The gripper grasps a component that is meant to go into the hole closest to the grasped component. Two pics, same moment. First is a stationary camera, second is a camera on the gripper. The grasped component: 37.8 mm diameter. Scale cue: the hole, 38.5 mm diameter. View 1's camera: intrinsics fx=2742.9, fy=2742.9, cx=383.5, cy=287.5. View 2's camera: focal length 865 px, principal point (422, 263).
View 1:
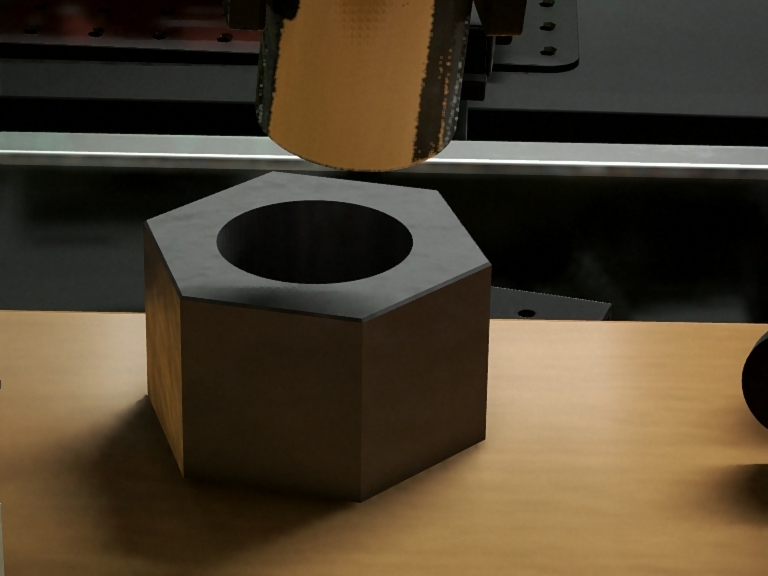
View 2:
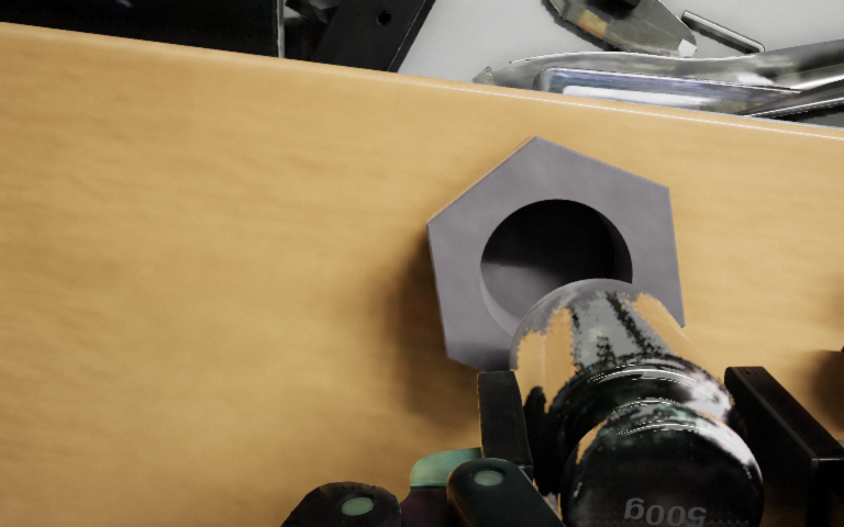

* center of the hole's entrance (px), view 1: (314, 240)
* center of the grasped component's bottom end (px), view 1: (355, 120)
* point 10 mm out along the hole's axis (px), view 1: (315, 194)
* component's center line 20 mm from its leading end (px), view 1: (365, 26)
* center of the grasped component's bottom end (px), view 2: (594, 358)
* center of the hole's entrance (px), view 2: (555, 275)
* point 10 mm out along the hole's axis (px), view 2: (558, 281)
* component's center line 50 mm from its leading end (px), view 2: (650, 478)
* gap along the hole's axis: 0.0311 m
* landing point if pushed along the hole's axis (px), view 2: (578, 328)
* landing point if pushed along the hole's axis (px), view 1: (353, 269)
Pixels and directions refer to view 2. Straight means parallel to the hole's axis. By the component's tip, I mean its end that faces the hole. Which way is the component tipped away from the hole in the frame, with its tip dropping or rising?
rising
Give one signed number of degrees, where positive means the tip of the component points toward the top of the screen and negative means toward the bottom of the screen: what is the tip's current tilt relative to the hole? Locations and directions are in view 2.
9.1
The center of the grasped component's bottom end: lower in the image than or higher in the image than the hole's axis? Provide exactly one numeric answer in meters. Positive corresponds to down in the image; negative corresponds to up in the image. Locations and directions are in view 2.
0.0137
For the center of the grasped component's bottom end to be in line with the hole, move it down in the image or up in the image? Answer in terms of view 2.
up
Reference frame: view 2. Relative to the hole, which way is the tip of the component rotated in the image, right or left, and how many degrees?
Left, 3.6 degrees
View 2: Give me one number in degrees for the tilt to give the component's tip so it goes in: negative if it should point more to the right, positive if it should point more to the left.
-3.6°
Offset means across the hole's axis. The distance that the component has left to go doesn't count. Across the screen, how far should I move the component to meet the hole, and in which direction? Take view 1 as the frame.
7.6 mm to the left
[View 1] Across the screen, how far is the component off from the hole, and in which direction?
7.6 mm to the right
